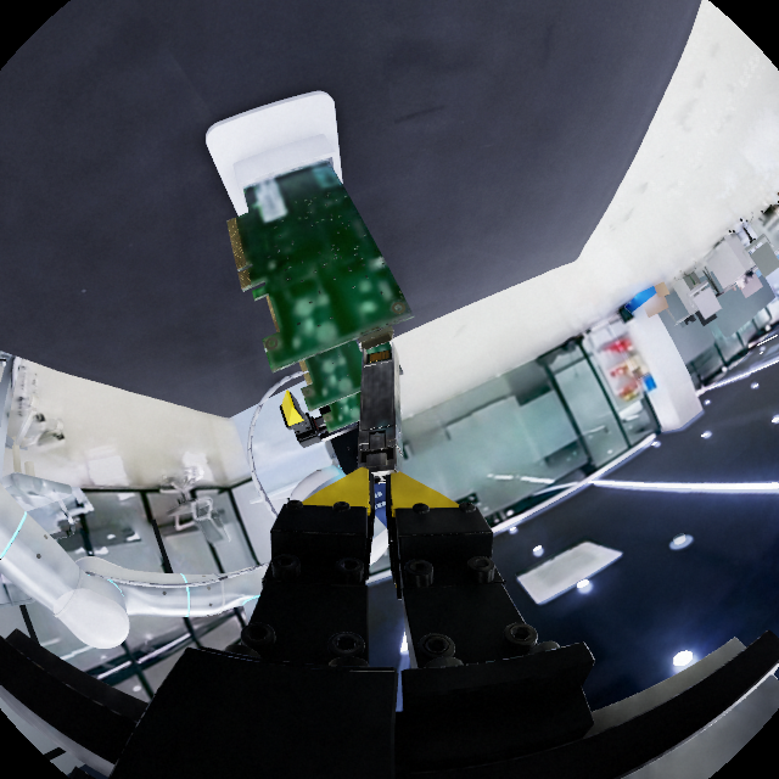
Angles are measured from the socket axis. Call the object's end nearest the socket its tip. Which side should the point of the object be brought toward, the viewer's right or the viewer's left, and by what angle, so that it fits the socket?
The viewer's left, 18°
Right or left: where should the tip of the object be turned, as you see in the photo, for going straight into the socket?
left
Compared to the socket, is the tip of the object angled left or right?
Right.
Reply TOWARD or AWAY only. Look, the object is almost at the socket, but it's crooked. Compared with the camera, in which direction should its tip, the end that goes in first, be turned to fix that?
TOWARD
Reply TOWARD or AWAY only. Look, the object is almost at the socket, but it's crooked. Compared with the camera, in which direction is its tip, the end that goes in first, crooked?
AWAY
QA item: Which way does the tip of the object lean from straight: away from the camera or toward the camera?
The tip leans 24° away from the camera.
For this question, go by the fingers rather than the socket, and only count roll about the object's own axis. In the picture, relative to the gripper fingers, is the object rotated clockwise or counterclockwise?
It's rotated counterclockwise.
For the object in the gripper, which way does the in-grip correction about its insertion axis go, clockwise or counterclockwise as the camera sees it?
clockwise
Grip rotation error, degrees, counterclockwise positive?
+19°
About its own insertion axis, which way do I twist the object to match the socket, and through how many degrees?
Clockwise, through 12 degrees.
